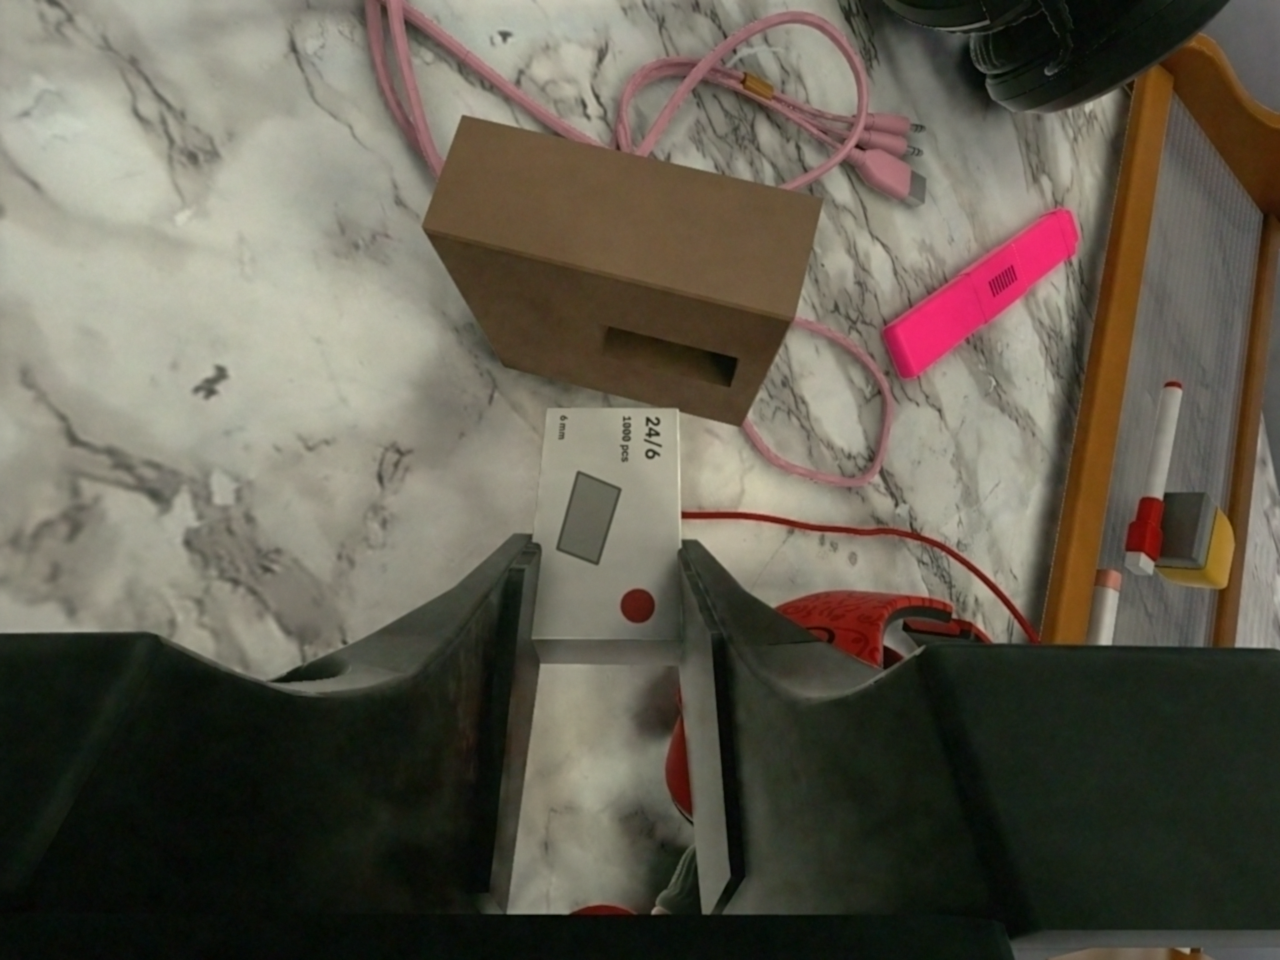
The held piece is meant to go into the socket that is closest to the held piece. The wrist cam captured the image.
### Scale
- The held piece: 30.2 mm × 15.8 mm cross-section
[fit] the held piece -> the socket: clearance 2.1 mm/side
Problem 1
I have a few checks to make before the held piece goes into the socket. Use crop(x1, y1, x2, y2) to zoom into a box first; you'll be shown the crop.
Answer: crop(350, 200, 890, 740)
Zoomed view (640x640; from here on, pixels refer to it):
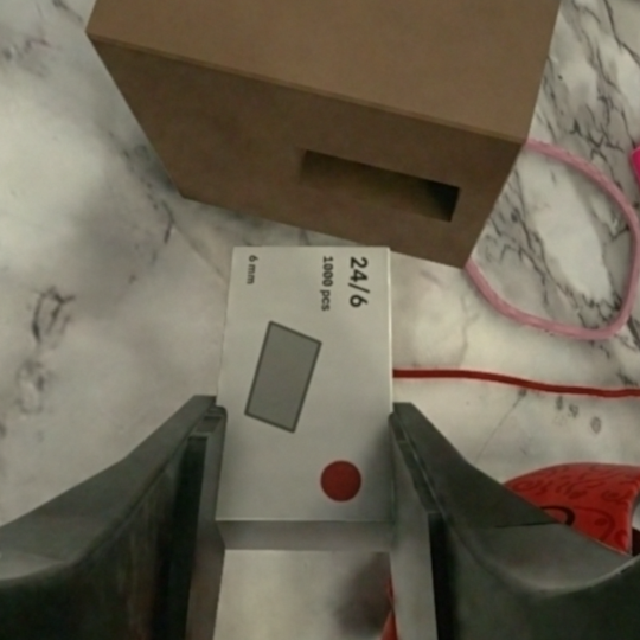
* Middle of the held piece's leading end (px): (312, 269)
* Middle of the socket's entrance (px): (373, 185)
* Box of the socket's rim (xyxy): [288, 144, 462, 222]
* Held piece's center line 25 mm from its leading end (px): (307, 379)
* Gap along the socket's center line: 19.9 mm
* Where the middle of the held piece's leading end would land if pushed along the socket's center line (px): (338, 179)

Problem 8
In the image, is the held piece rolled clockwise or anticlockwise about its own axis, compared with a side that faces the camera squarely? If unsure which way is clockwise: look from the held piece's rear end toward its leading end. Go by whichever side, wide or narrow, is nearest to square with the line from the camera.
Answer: Anticlockwise

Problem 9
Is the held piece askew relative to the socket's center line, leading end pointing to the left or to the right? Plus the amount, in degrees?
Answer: 11.4° left

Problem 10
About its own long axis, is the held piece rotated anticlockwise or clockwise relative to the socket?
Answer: Anticlockwise

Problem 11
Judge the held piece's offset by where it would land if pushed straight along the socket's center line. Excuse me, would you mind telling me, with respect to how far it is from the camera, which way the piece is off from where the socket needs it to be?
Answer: Too far from the camera

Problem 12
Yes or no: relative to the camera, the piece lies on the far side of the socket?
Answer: Yes

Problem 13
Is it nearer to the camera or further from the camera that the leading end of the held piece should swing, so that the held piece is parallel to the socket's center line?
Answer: Nearer
